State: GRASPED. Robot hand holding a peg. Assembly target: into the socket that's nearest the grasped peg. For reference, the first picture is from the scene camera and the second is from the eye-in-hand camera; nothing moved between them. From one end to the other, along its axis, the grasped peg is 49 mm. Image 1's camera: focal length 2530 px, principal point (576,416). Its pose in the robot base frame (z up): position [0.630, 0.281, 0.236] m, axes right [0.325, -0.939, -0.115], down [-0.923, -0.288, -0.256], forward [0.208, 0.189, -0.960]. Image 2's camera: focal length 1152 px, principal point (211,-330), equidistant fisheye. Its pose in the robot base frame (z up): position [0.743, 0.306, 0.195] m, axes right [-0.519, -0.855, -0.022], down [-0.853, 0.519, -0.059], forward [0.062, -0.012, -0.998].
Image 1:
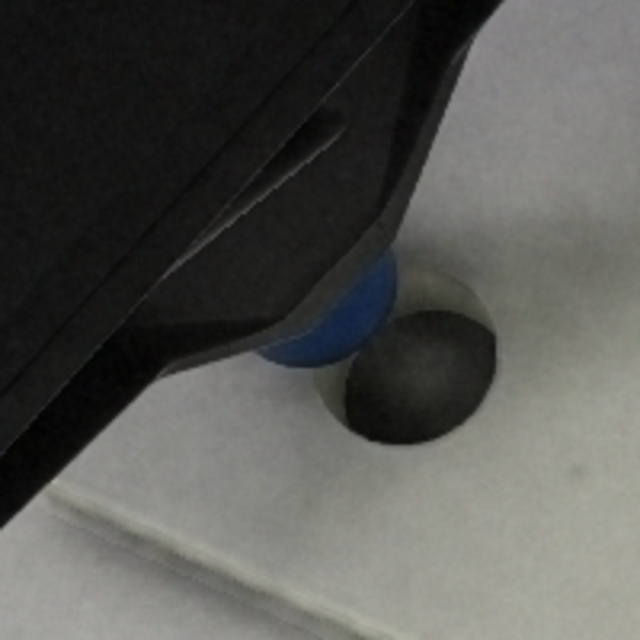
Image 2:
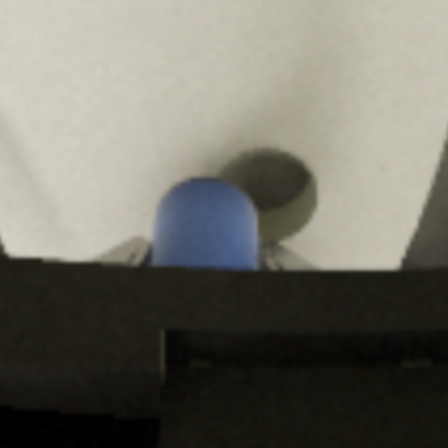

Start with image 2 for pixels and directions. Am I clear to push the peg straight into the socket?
No. Shift the peg 9.3 mm to the right and 2.5 mm toward the viewer. Then guide it straight in.
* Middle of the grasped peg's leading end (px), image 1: (310,283)
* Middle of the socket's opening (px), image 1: (404,354)
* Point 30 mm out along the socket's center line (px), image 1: (336,248)
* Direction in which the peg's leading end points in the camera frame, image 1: [0.10, 0.26, 0.96]
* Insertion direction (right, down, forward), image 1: [0.12, 0.26, 0.96]
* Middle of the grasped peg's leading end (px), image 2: (205,221)
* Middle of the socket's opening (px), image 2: (264,196)
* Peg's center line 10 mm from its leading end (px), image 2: (204,247)
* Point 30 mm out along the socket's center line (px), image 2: (269,279)
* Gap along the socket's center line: 4.5 mm
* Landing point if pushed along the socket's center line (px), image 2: (206,210)
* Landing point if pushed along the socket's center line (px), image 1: (321,298)
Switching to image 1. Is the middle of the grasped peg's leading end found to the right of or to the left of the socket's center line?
Left
